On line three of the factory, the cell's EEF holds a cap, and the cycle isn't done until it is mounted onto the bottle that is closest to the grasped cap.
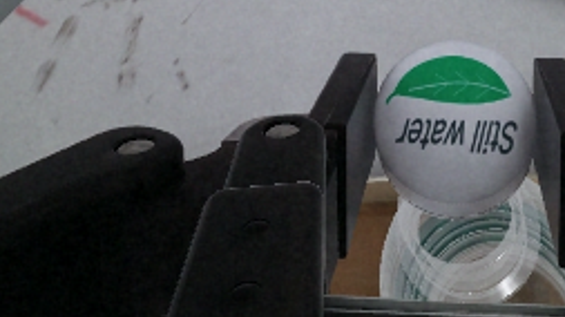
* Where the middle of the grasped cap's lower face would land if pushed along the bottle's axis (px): (457, 143)
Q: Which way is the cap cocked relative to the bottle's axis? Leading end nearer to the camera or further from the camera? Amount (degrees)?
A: Further, 9°
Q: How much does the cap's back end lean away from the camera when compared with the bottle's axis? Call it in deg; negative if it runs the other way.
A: -9
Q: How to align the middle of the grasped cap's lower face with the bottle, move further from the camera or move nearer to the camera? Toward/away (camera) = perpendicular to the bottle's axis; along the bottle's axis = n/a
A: Nearer
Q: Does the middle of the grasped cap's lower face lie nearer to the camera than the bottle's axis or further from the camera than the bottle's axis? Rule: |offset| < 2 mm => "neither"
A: Further
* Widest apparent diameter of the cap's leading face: 159 px
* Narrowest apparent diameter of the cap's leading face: 155 px
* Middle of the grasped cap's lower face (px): (455, 135)
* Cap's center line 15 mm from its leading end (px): (454, 115)
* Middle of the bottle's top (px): (458, 204)
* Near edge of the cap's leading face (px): (479, 216)
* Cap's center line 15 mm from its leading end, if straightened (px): (446, 105)
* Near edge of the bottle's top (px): (478, 271)
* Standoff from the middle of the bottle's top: 4.1 mm
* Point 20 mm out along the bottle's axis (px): (447, 170)
